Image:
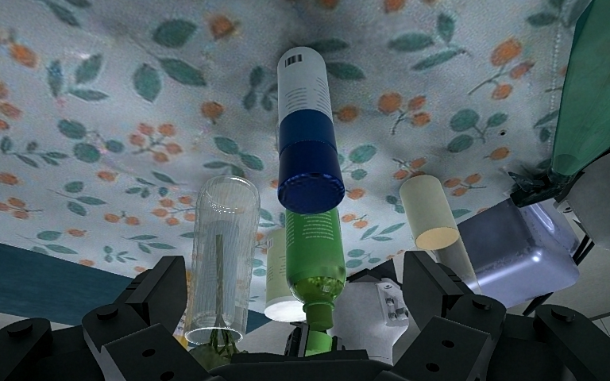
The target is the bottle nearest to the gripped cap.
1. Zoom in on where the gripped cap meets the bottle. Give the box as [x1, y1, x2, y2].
[250, 280, 350, 380]
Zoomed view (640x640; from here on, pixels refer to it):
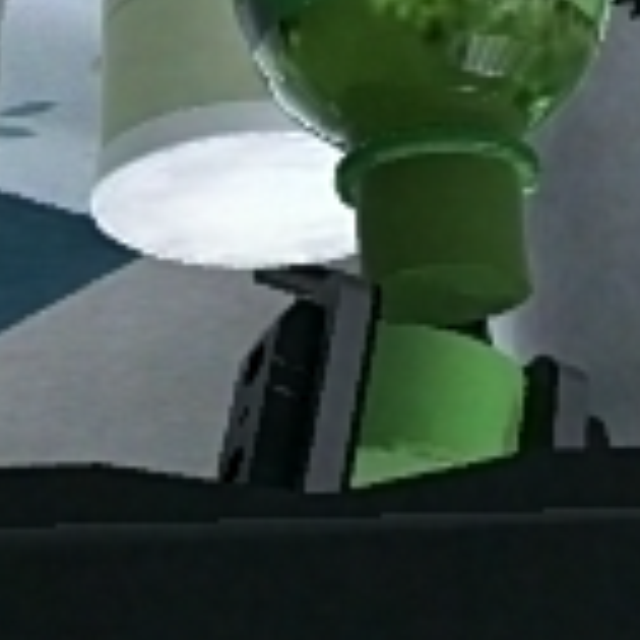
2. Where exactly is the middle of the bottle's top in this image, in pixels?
(445, 295)
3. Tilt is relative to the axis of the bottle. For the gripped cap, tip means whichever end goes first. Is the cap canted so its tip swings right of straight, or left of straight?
Right
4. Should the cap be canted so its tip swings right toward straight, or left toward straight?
Left
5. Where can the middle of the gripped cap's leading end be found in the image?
(429, 363)
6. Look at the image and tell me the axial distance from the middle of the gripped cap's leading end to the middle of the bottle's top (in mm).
8.1 mm
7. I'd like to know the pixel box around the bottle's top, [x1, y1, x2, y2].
[360, 264, 531, 325]
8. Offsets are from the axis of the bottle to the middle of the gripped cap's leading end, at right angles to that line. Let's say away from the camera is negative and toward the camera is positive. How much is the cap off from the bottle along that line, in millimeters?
-5.4 mm
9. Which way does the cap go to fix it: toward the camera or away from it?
Toward the camera, 5.4 mm.
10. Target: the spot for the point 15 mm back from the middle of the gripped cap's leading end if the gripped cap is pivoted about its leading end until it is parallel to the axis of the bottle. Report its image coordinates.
(436, 467)
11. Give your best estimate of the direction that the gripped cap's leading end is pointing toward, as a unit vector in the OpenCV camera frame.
[0.18, -0.73, 0.65]
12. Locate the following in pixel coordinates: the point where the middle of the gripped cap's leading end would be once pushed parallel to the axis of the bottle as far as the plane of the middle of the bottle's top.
(426, 309)
